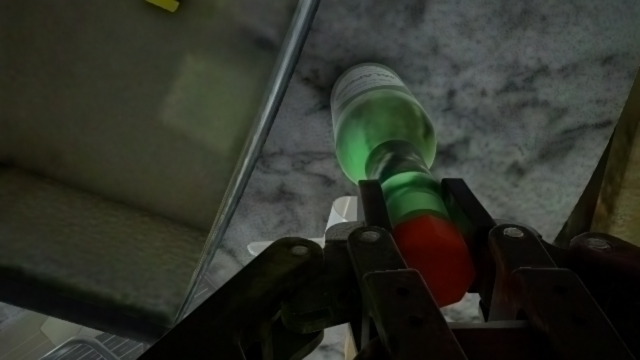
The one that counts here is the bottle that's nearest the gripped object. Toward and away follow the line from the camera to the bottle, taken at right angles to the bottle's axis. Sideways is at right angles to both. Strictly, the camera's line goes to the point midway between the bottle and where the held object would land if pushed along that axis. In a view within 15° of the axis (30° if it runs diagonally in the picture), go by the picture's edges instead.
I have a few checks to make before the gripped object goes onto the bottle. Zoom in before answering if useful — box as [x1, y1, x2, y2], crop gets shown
[330, 130, 500, 300]
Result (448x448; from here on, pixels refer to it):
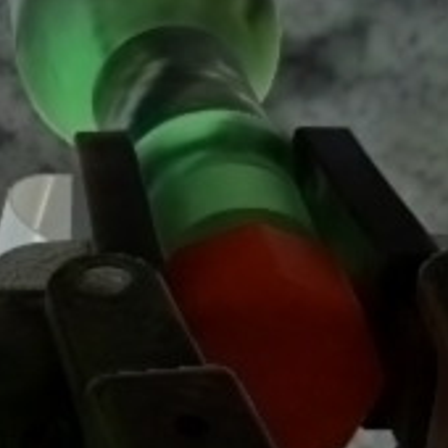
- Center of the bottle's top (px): (241, 287)
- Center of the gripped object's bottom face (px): (247, 318)
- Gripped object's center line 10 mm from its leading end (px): (267, 369)
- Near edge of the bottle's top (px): (213, 212)
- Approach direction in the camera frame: [-0.01, -0.41, 0.91]
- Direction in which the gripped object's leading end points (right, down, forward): [-0.01, -0.40, 0.92]
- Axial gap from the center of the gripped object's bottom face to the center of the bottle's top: 10.1 mm
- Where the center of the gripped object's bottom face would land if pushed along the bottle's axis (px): (230, 273)
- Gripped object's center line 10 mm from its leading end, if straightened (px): (266, 369)

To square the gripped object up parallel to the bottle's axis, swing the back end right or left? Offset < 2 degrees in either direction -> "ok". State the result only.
ok

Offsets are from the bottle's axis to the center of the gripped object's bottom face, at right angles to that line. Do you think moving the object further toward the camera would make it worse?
Yes

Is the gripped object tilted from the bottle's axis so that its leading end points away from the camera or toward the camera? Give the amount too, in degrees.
0 degrees
